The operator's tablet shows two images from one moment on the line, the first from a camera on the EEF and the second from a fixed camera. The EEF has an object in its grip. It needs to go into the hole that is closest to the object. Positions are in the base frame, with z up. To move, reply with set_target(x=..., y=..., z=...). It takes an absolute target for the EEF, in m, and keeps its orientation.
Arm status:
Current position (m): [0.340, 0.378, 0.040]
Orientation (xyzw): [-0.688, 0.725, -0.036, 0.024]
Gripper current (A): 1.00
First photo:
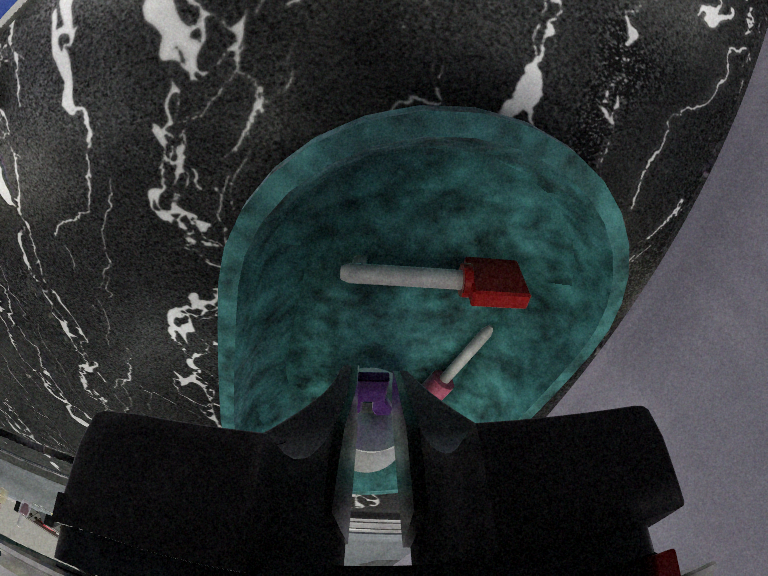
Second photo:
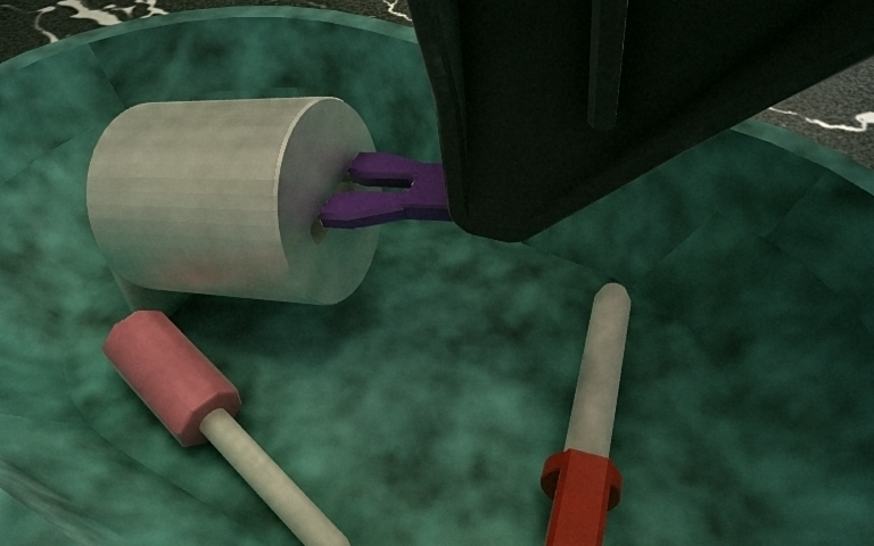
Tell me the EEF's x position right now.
0.340
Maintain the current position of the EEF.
set_target(x=0.340, y=0.378, z=0.040)
